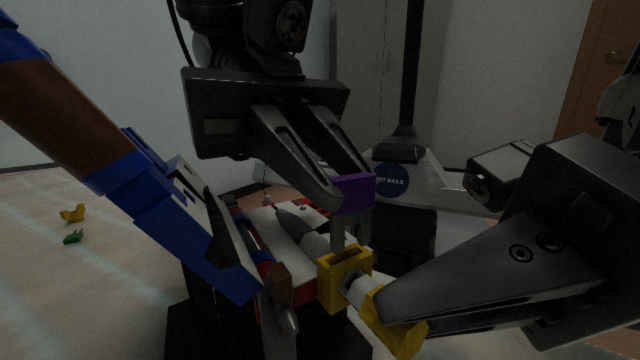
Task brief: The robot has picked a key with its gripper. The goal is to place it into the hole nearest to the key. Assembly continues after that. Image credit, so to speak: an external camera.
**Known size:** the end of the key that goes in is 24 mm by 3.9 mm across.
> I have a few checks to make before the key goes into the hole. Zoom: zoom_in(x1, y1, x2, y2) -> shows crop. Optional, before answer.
zoom_in(280, 100, 470, 290)
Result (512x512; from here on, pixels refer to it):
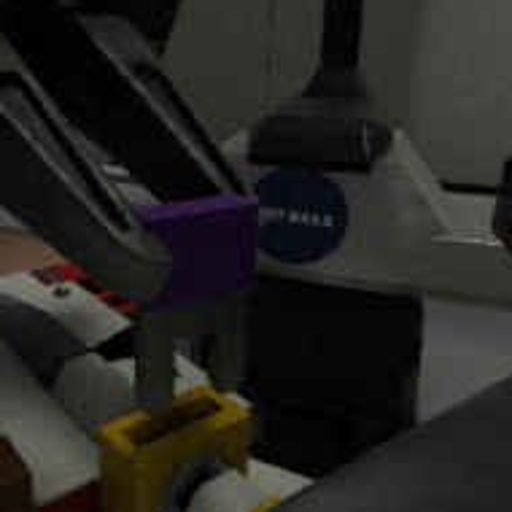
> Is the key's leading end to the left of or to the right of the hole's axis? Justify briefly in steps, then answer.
Bottom at x=190, y=401, hole at x=174, y=419
Gap along the axis ≈ 9.4 mm
Pushed straight in, it lands at x=189, y=439
Its miss has a component of 15.4 px to the right
Scale that way ≈ 4.61 px/mm
Offset = 15.4 / 4.61 = 3.3 mm
So: Right
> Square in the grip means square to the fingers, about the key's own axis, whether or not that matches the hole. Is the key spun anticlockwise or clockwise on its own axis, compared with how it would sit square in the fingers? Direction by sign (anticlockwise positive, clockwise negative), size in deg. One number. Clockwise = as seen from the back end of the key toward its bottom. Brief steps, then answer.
Across its bottom, its midline runs from x=142, y=416 to x=235, y=387
Square in the fingers, that would run from x=150, y=424 to x=225, y=381
So it's rolled about 15° clockwise
So: -15
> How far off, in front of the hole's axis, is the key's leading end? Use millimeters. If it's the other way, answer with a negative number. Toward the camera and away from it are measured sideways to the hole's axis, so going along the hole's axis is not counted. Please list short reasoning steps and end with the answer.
Bottom at x=190, y=401, hole at x=174, y=419
Gap along the axis ≈ 9.4 mm
Pushed straight in, it lands at x=189, y=439
Its miss has a component of 19.3 px toward the viewer
Scale that way ≈ 2.93 px/mm
Offset = 19.3 / 2.93 = 6.6 mm
So: +6.6
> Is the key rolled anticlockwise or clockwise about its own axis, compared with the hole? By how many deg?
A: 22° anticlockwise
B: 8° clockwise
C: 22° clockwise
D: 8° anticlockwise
B
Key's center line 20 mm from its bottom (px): x=192, y=314
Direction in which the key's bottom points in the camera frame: [0.03, 0.96, 0.29]
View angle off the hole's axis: 54°
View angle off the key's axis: 55°
